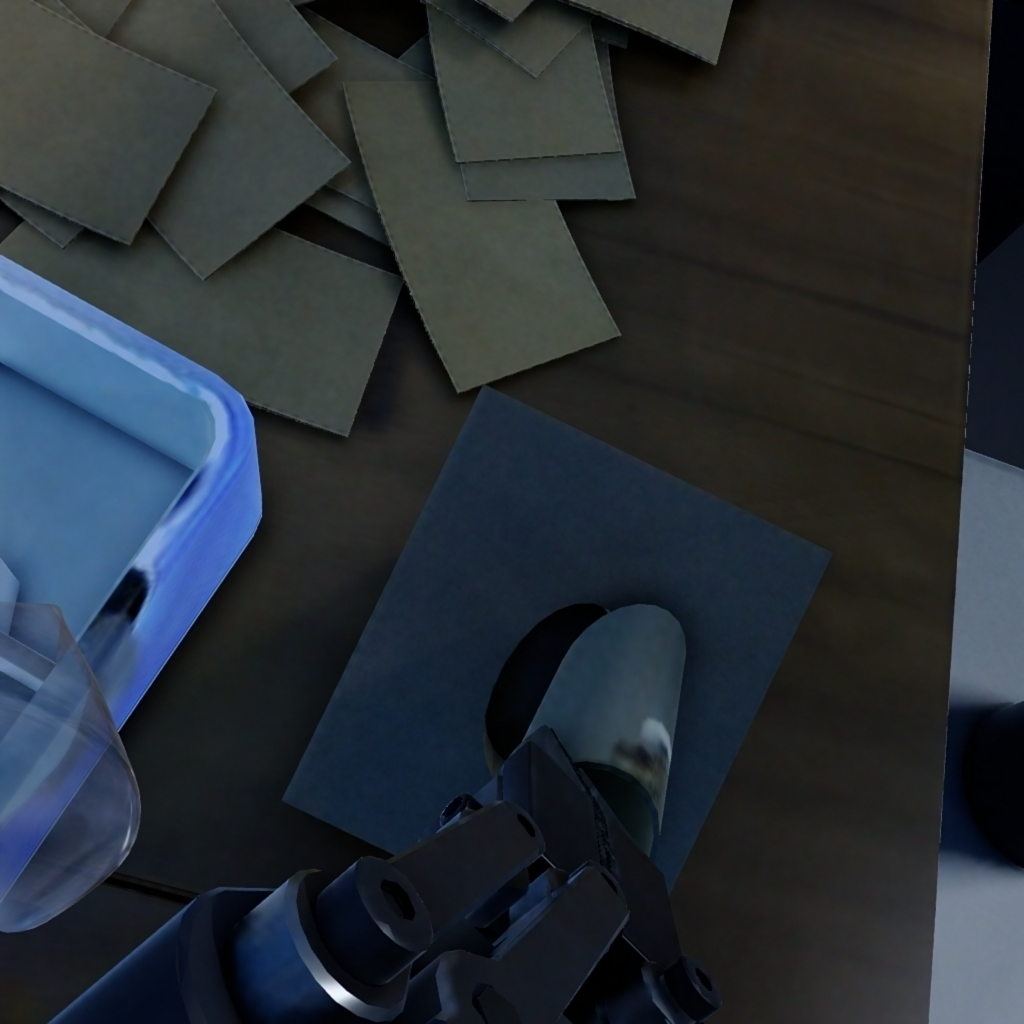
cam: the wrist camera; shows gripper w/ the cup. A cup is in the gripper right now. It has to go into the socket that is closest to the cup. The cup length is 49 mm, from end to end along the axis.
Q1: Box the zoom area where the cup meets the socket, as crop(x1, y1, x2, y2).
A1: crop(280, 440, 770, 930)
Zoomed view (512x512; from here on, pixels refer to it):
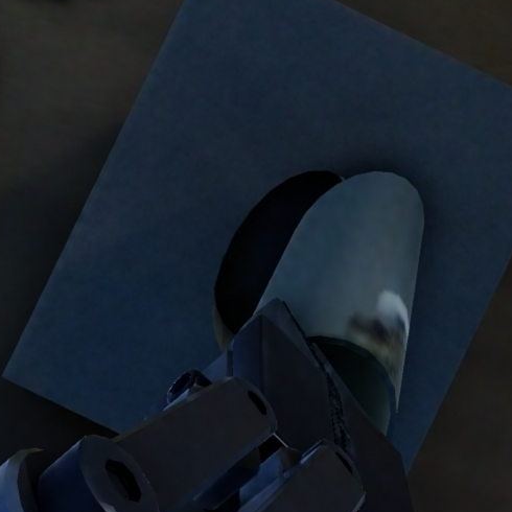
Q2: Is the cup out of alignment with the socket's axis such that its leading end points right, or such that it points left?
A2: Right
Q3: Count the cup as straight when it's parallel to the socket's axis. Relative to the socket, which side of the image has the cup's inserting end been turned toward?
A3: Right
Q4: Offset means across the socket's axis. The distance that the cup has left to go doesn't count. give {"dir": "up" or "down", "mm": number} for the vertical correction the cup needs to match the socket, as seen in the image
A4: {"dir": "down", "mm": 7.1}
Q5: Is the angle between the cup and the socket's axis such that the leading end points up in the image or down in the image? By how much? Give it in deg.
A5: 29° up
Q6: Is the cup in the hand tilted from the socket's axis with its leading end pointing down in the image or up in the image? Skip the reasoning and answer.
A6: Up
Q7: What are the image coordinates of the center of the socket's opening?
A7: x=288, y=271
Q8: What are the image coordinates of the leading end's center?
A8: x=354, y=242
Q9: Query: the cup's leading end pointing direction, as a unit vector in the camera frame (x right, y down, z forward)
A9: [0.26, -0.48, 0.84]
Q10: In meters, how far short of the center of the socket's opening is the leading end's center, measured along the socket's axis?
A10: Can't tell exactly from nearly end-on: roughly 0.0000 to 0.0220 m. A look from the side would settle it.
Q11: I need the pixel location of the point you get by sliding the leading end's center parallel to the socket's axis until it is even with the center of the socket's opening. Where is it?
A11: x=348, y=234
